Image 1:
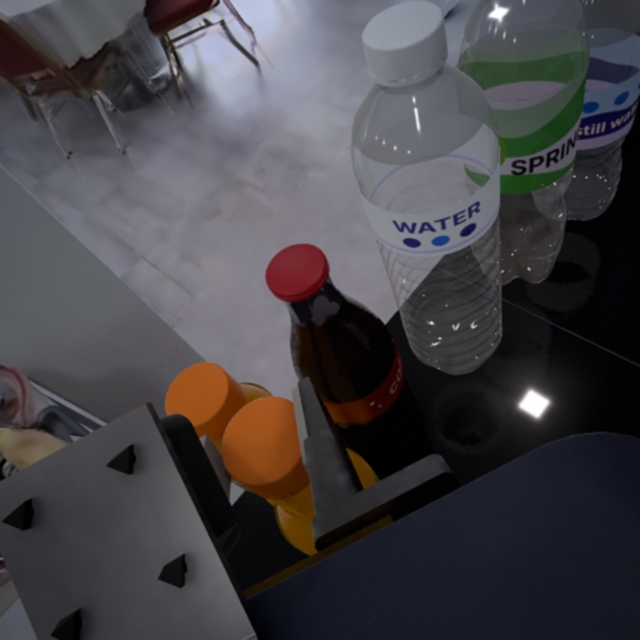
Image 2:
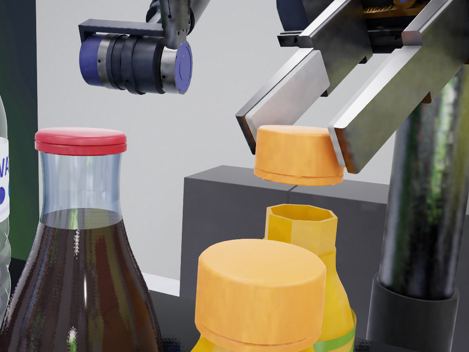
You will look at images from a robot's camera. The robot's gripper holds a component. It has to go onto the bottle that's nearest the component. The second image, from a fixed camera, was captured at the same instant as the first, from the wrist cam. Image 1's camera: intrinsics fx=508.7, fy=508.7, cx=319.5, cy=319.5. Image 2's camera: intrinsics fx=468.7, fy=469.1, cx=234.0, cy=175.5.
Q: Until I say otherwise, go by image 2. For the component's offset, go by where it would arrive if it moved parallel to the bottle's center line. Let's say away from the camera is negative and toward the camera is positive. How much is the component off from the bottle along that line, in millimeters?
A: +2.1 mm
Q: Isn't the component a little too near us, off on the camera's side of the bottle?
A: Yes
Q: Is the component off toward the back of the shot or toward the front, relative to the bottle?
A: Toward the front
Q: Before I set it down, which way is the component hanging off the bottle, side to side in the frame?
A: Left
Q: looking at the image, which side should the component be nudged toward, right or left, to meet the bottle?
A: right
